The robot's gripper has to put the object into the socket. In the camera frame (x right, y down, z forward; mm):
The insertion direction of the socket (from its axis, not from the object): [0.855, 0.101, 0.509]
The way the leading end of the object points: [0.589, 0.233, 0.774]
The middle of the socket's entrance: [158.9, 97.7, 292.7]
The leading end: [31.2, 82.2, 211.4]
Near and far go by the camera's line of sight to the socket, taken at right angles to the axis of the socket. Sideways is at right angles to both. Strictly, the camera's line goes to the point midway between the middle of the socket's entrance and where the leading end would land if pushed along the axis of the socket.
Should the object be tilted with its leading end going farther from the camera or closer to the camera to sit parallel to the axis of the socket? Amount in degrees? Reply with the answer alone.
Closer, 23°
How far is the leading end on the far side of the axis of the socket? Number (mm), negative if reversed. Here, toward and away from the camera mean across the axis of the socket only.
-4.2
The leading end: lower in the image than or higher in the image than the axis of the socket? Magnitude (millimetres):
Lower, 1.6 mm
